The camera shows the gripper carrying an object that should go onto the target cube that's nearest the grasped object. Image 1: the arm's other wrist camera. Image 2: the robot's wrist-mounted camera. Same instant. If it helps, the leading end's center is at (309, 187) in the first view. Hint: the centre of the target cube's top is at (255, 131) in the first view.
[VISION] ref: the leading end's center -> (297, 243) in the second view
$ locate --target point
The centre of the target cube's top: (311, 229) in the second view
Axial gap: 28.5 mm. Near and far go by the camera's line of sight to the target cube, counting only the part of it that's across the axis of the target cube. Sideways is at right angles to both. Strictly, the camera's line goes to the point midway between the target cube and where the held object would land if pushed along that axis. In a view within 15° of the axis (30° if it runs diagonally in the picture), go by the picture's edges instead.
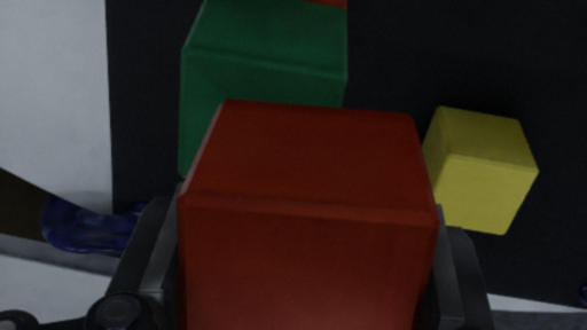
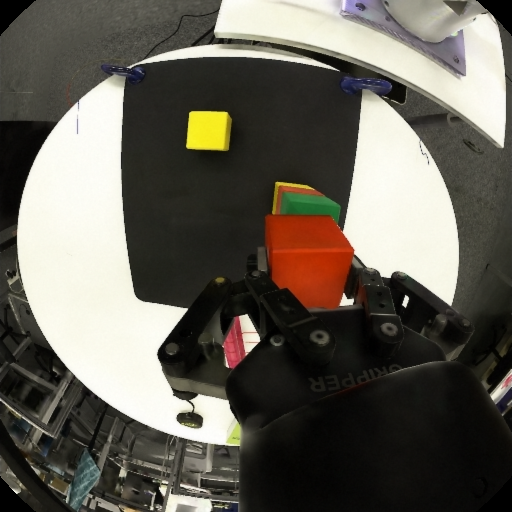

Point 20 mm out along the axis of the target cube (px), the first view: (247, 170)
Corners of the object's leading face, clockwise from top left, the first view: (221, 96), (413, 112), (387, 267), (220, 252)
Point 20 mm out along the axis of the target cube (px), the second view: (317, 236)
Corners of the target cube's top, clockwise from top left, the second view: (288, 200), (341, 206), (331, 255), (282, 251)
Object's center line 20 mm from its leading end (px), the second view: (301, 257)
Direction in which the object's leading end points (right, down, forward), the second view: [0.00, -0.55, 0.84]
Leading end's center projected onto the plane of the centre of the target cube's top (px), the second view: (291, 231)
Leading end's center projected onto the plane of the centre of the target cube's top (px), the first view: (314, 129)
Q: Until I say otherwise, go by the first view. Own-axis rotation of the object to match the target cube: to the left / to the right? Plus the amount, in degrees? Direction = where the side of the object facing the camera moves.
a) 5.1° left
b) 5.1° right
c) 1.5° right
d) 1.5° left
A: b
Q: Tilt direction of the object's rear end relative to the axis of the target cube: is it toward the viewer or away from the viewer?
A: Toward
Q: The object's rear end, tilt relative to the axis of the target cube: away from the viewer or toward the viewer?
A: Toward
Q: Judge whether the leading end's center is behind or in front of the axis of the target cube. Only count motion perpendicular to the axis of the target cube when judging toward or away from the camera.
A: In front
